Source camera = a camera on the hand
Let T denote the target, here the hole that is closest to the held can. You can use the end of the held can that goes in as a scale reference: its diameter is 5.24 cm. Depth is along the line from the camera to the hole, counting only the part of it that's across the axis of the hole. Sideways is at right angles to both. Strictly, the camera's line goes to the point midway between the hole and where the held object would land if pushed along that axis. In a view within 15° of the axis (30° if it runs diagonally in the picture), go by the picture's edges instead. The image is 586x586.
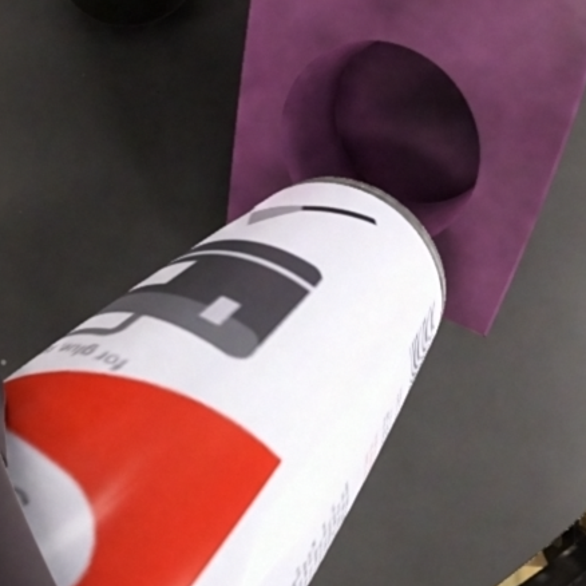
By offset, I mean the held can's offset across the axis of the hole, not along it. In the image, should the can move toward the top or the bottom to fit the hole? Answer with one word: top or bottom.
top

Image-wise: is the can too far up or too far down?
Too far down

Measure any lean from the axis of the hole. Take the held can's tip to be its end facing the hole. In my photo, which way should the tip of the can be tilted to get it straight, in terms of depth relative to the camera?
Toward the camera

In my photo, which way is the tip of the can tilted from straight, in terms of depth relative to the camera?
Away from the camera

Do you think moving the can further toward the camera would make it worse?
No

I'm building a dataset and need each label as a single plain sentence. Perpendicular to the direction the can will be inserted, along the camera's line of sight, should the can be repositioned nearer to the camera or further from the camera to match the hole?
It should be repositioned nearer to the camera.

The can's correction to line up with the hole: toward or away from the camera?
Toward
